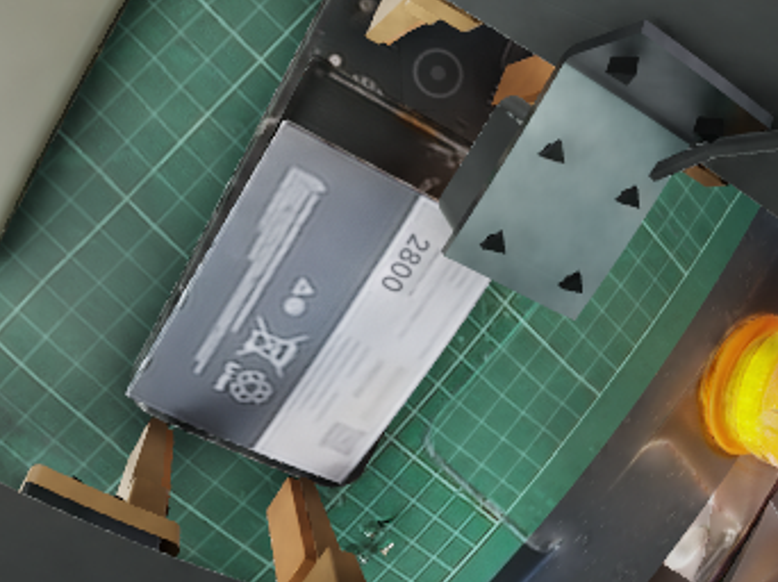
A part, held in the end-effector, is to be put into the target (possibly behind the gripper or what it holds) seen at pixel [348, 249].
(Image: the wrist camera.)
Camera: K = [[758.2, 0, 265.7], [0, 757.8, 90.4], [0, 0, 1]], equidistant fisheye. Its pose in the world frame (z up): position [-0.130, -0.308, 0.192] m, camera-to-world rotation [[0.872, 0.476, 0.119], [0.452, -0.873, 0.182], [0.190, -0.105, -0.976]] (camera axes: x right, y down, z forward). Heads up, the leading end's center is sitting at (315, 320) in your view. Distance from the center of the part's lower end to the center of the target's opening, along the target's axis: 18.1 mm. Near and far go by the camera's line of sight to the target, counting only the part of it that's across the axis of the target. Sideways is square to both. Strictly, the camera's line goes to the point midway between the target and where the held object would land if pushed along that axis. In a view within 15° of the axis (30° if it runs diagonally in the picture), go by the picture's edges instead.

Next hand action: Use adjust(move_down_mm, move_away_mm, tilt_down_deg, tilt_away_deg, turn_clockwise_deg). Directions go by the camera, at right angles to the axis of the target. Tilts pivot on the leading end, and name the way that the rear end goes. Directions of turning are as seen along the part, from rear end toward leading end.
adjust(-19.1, 5.1, -20, 1, 0)
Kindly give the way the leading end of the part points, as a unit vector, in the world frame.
[0.03, 0.34, -0.94]
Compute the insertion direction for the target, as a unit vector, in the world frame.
[0.00, 0.00, -1.00]
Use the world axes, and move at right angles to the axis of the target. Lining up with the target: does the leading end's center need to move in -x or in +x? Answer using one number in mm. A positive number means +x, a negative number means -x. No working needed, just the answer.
+5.3
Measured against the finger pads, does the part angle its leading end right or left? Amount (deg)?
Can't tell exactly from this view: probably between 18° left and 16° right. A closer look or another angle would help.
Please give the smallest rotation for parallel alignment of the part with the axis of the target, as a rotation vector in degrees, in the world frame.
[-20, 2, 0]
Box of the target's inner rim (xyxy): [166, 51, 508, 432]
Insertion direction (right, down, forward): [-0.19, 0.11, 0.98]
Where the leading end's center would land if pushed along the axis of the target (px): (297, 307)
